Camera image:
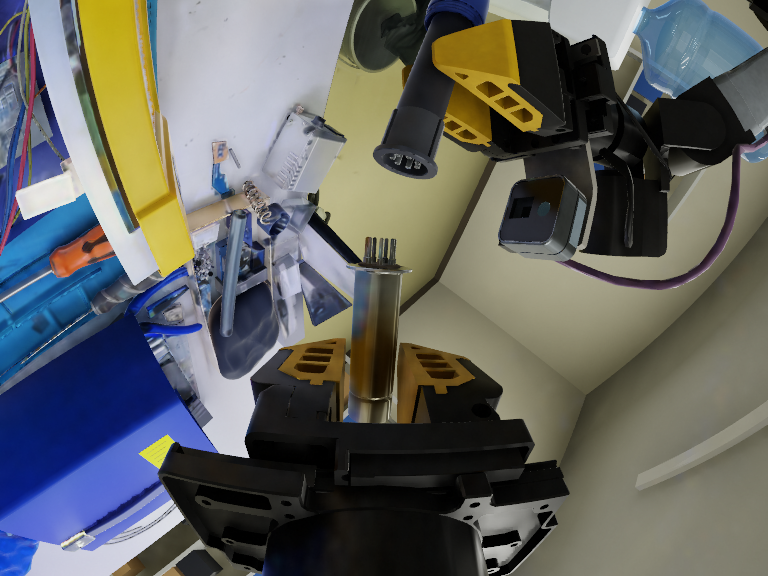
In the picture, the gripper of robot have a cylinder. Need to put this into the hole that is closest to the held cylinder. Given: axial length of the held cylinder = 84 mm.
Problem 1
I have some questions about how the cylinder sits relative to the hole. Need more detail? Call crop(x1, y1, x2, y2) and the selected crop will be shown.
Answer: crop(250, 130, 500, 380)
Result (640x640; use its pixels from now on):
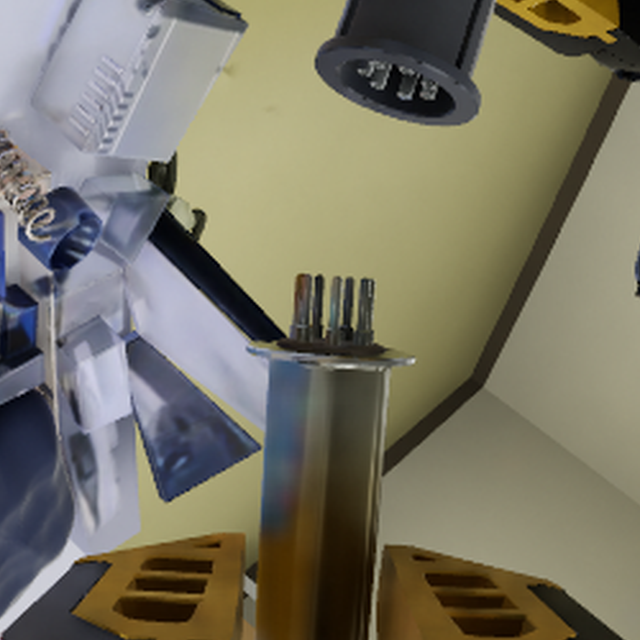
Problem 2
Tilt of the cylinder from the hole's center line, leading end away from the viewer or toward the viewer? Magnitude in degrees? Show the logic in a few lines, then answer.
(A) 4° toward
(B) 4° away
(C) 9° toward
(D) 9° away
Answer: If it were straight, the cylinder would be seen about 81° from end-on
It's seen about 90° from end-on
Its back end leans 90 - 81 = 9° away from the viewer, so its leading end points toward the viewer
=> C
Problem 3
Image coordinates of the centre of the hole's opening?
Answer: (395, 89)
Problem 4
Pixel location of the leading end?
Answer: (336, 275)
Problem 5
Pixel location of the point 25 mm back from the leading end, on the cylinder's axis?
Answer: (326, 421)
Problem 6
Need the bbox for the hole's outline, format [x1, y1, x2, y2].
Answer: [337, 60, 453, 116]
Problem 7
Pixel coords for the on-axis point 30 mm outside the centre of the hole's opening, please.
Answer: (341, 247)
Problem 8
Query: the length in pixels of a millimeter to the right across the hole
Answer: 5.7
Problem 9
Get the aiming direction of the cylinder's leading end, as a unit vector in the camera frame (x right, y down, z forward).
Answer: [0.07, -0.99, -0.14]
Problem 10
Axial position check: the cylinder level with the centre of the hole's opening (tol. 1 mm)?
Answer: No
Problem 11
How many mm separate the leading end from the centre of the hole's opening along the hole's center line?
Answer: 34.5 mm
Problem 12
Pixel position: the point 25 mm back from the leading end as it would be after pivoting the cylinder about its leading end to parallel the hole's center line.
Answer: (289, 415)
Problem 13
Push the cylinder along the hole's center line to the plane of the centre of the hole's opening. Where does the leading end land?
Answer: (397, 94)
